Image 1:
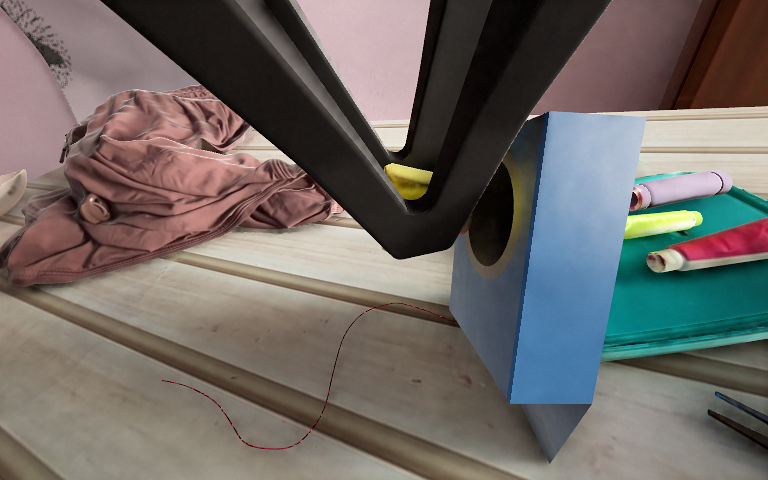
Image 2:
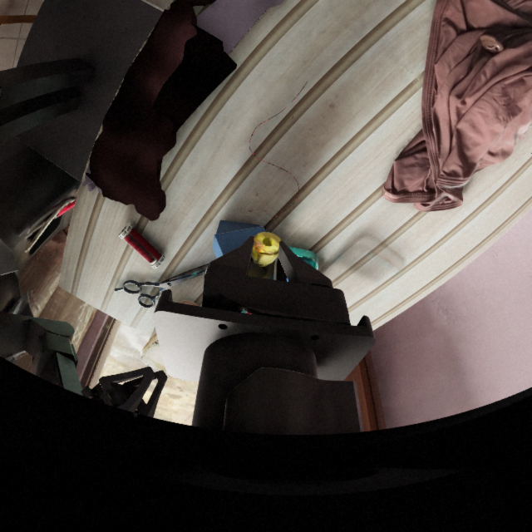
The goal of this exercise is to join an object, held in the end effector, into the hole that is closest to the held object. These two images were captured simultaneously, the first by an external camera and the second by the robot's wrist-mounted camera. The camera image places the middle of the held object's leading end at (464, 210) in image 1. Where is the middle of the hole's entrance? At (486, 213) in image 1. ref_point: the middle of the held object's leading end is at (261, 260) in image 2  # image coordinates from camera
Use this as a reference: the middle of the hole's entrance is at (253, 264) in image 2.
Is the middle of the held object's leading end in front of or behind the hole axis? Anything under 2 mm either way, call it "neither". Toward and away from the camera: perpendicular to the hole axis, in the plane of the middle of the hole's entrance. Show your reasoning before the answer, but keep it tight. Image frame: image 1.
Image 1: leading end at (464, 210), hole at (486, 213)
Image 2: leading end at (261, 260), hole at (253, 264)
Let g be the gap along the axis, d the offset away from image 1's camera, and s the offset downward in image 1
s ≈ -0.6 mm
In image 1 it looks 5.7 mm out along the axis: 0.93 g + 0.37 d = 5.7
In image 2 it looks 4.3 mm across the axis (right is positive): 0.7 d - 0.72 s = 4.3
Solving: g = 3.9 mm, d = 5.5 mm
Answer: Behind

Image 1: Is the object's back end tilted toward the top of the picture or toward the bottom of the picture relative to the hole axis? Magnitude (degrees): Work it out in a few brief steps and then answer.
Leading end at (464, 210)
10 mm back along its center line: (427, 210)
If it were straight, that would be at (427, 209)
The difference has a component of 1.0 px toward the bottom of the picture
At about 3.77 px/mm, that's 1.0 / 3.77 = 0.3 mm
Its back end leans asin(0.3 / 10) = 2° that way, so its leading end points toward the top of the picture
Answer: Down, 2 deg
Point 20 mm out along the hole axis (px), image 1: (407, 210)
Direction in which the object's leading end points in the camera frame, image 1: [1.00, 0.01, 0.07]
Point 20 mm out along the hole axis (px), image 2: (259, 249)
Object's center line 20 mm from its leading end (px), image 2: (267, 244)
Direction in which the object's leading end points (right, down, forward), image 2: [-0.24, 0.57, 0.79]
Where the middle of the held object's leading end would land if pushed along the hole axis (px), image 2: (260, 263)
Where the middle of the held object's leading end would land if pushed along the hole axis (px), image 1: (478, 211)
